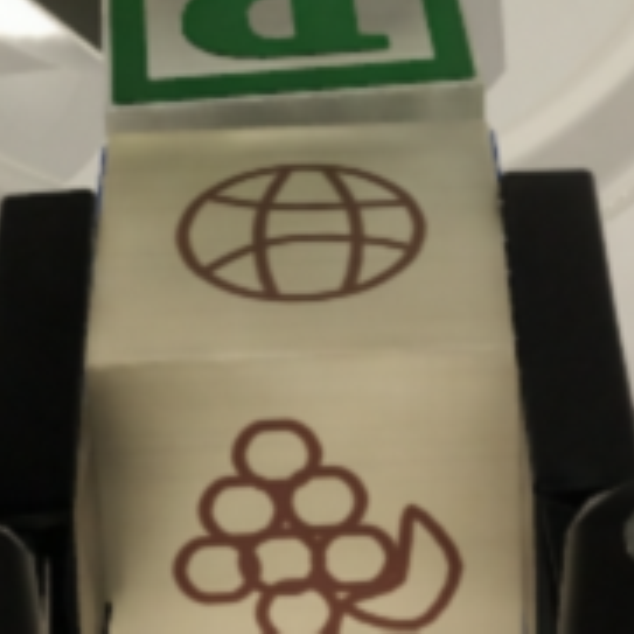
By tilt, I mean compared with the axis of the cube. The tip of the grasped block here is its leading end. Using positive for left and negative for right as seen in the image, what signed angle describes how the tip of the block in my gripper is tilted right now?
-3°
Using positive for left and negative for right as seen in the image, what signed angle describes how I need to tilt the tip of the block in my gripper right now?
3°
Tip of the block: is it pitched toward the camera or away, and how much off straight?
Away, 6°
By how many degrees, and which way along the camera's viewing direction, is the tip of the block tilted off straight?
6° away from the camera
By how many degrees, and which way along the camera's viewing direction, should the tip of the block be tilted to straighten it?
6° toward the camera
